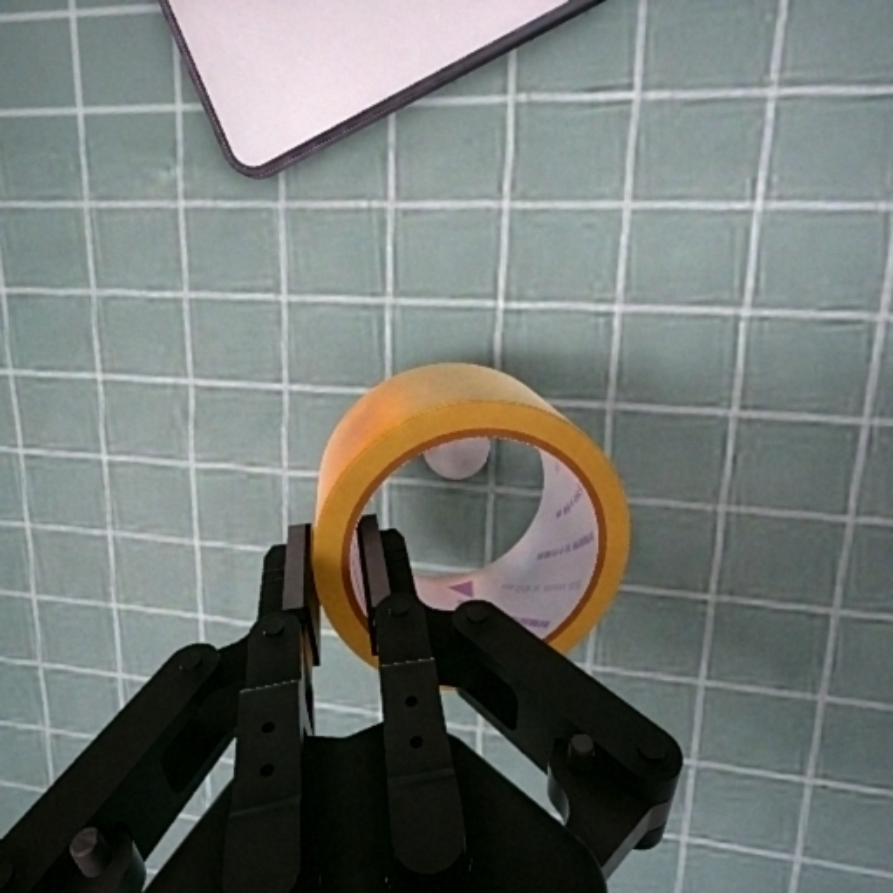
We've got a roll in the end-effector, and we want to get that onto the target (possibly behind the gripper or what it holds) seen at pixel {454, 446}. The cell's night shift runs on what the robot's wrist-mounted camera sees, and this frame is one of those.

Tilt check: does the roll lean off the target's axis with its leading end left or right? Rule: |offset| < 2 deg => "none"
left
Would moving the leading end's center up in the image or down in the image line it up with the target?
up
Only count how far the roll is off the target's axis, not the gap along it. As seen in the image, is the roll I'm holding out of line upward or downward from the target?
downward
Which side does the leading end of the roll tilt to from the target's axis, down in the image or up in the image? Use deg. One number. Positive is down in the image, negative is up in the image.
-8
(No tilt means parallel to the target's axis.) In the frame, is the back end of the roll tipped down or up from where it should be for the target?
down
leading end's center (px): (448, 488)
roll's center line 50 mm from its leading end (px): (475, 551)
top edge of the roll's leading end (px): (451, 362)
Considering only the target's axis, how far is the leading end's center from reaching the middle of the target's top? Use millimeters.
Can't tell exactly when looking along the axis: roughly 10 to 38 mm. A look from the side would settle it.
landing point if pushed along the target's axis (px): (462, 469)
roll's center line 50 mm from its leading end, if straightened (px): (418, 529)
